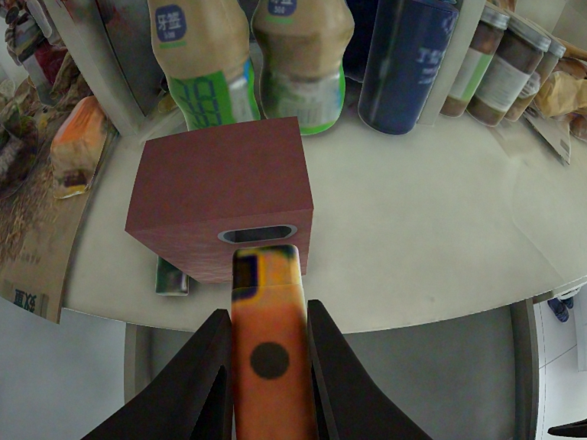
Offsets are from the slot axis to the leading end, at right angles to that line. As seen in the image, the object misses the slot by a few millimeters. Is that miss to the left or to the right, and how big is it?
To the right, 2.2 mm

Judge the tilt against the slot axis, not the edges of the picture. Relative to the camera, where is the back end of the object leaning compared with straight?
Toward the camera

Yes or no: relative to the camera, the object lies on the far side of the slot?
Yes

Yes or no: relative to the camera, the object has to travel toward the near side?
Yes

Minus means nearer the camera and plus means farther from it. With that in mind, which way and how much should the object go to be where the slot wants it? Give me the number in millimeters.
-2.4 mm

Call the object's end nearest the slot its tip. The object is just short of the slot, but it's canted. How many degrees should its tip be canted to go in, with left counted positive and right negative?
+2°
